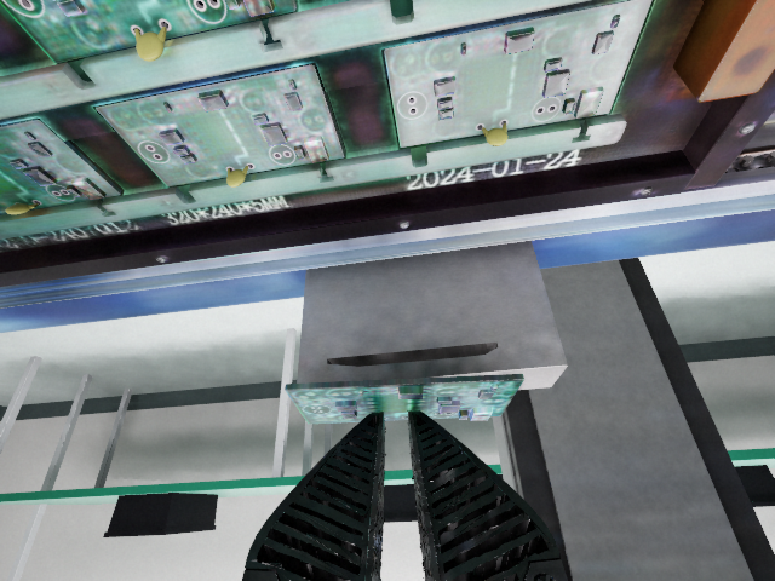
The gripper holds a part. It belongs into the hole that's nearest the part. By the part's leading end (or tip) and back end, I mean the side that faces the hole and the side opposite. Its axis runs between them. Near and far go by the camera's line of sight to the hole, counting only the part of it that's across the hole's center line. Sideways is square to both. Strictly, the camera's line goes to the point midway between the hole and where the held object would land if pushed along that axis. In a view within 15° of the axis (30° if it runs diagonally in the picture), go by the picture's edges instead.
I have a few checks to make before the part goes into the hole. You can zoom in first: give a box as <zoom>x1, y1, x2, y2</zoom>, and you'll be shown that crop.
<zoom>270, 230, 620, 580</zoom>
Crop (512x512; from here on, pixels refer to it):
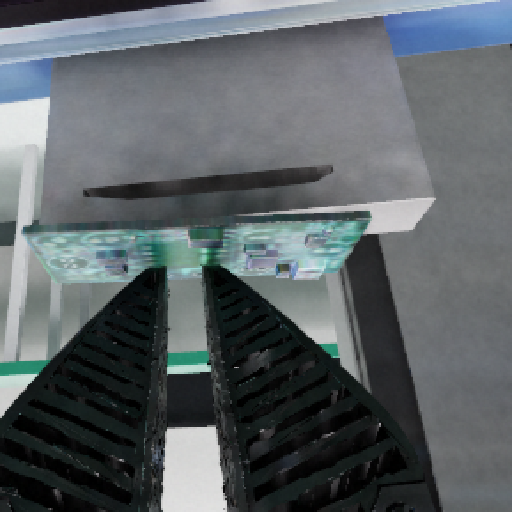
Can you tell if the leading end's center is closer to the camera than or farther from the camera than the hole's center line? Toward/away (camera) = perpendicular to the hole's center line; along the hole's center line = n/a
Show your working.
Leading end at (196, 278), hole at (205, 185)
Gap along the axis ≈ 7.0 mm
Pushed straight in, it lands at (200, 284)
Its miss has a component of 87.5 px closer to the camera
Scale that way ≈ 3.85 px/mm
Offset = 87.5 / 3.85 = 22.7 mm
=> closer
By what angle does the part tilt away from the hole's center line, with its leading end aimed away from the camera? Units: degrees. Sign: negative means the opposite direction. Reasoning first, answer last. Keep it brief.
Leading end at (196, 278)
30 mm back along its center line: (196, 230)
If it were straight, that would be at (176, 248)
The difference has a component of 8.3 px farther from the camera
At about 5.22 px/mm, that's 8.3 / 5.22 = 1.6 mm
Its back end leans asin(1.6 / 30) = 3° that way, so its leading end points closer to the camera
=> -3
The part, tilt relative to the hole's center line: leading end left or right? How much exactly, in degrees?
left, 9 deg
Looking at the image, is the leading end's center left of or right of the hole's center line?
left
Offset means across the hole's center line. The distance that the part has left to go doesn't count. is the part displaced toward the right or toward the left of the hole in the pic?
toward the left
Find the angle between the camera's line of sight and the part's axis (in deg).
17 deg
